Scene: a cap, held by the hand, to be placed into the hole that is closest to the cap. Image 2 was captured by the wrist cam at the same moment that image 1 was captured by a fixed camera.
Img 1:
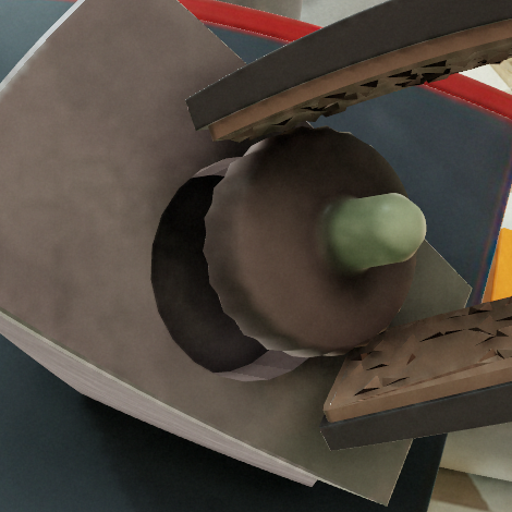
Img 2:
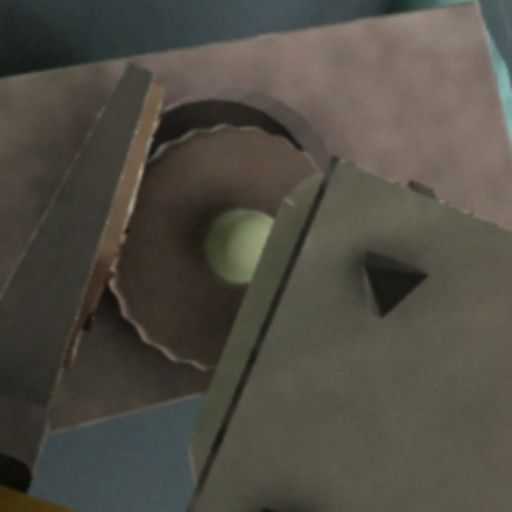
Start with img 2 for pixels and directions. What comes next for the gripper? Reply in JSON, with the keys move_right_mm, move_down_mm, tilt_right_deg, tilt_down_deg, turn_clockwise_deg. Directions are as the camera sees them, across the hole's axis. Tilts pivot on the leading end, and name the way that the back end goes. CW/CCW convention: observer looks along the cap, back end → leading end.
{"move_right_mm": 1.6, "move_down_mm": -6.4, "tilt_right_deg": 0, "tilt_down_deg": -1, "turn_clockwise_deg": 0}
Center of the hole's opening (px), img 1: (258, 267)
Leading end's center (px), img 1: (301, 244)
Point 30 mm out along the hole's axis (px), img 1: (383, 251)
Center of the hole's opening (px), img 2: (229, 203)
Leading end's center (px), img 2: (223, 244)
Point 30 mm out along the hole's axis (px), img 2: (267, 194)
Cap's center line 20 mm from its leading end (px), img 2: (248, 245)
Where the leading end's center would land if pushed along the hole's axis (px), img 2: (218, 244)
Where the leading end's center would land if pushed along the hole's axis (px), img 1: (287, 247)
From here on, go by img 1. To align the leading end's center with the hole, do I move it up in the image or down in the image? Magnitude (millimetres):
Down, 2.5 mm
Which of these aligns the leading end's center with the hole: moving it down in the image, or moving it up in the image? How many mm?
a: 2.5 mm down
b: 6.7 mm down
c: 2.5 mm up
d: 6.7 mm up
a
